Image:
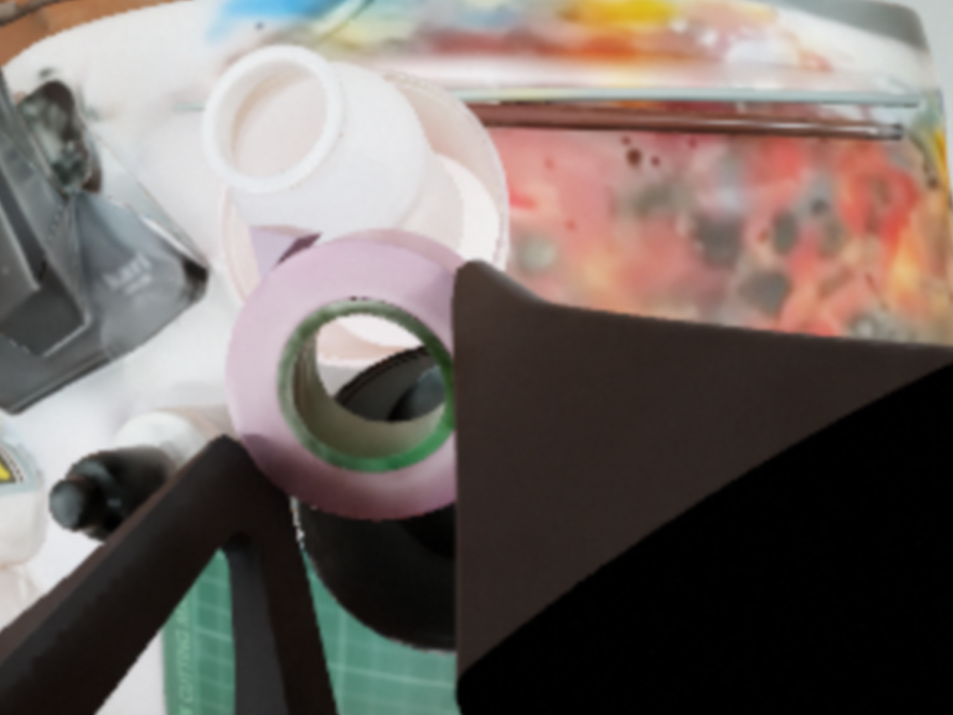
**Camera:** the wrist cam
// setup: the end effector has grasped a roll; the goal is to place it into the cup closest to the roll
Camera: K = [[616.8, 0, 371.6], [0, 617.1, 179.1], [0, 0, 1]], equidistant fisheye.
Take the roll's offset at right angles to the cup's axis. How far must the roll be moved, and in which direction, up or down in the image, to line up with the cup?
29.8 mm down
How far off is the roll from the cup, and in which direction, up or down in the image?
29.8 mm up
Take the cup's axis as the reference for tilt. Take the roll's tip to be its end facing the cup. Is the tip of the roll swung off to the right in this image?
No.
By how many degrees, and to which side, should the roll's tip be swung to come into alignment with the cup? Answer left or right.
3 degrees, right
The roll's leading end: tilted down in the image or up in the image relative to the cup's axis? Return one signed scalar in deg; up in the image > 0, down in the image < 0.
14
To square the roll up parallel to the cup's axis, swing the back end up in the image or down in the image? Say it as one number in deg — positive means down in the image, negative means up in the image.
-14
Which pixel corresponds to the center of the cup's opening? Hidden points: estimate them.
(453, 508)
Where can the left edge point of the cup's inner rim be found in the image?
(298, 498)
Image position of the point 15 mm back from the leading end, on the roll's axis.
(365, 383)
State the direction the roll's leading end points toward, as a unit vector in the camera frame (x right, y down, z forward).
[0.22, 0.03, 0.98]
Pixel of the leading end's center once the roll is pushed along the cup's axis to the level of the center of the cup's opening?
(410, 356)
